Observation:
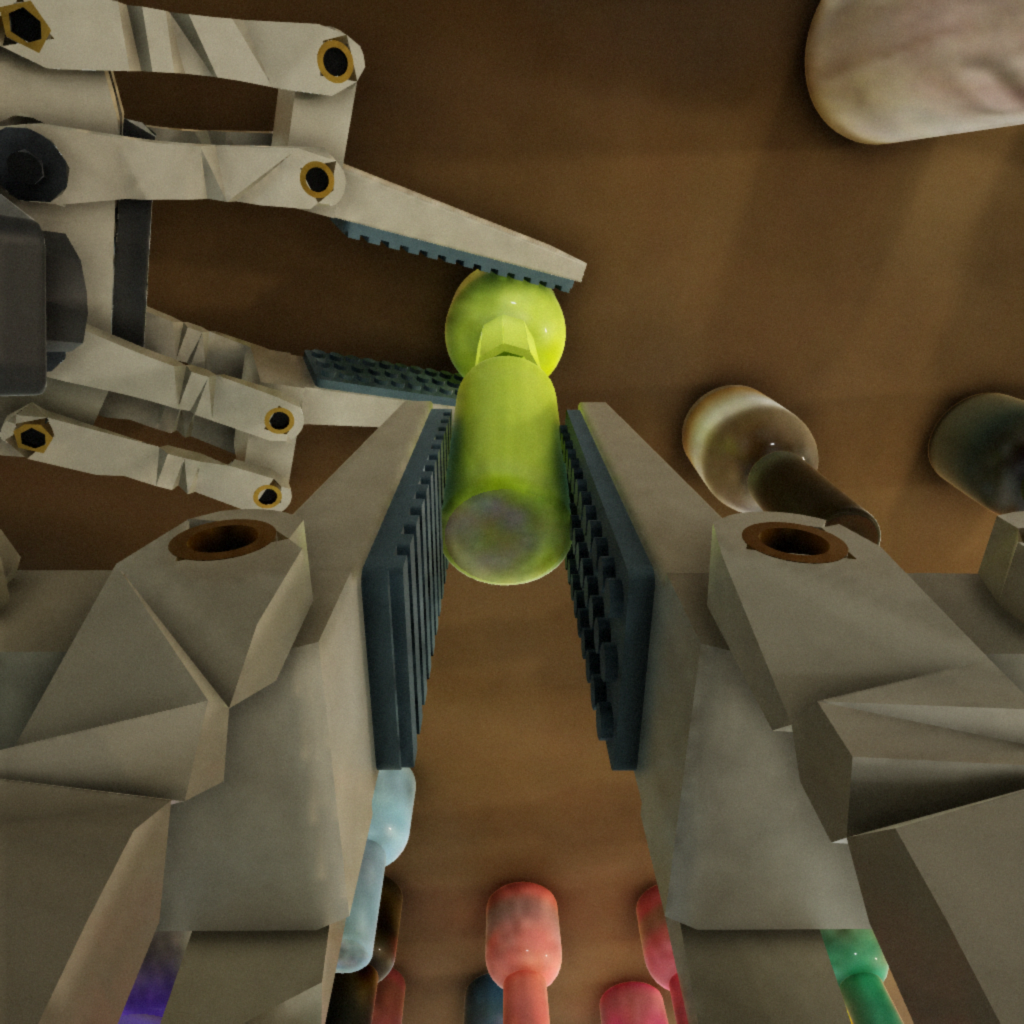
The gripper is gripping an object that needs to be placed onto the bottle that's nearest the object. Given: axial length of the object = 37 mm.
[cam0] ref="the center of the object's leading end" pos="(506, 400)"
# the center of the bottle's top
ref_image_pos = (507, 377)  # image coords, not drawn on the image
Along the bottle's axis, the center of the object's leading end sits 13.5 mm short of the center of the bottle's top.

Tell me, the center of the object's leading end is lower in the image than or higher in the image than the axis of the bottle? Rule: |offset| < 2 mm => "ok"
ok

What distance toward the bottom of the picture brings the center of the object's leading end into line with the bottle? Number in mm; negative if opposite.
-0.5

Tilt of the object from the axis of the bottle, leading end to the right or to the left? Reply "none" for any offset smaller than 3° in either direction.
none

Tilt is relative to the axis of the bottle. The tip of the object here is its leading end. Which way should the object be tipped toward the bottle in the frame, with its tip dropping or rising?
dropping

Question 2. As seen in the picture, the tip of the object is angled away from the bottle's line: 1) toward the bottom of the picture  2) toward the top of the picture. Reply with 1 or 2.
2
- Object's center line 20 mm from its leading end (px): (506, 465)
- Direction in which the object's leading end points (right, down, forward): [0.00, -0.61, 0.80]
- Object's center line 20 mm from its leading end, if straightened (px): (508, 438)
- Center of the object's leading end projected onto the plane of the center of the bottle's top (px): (505, 380)
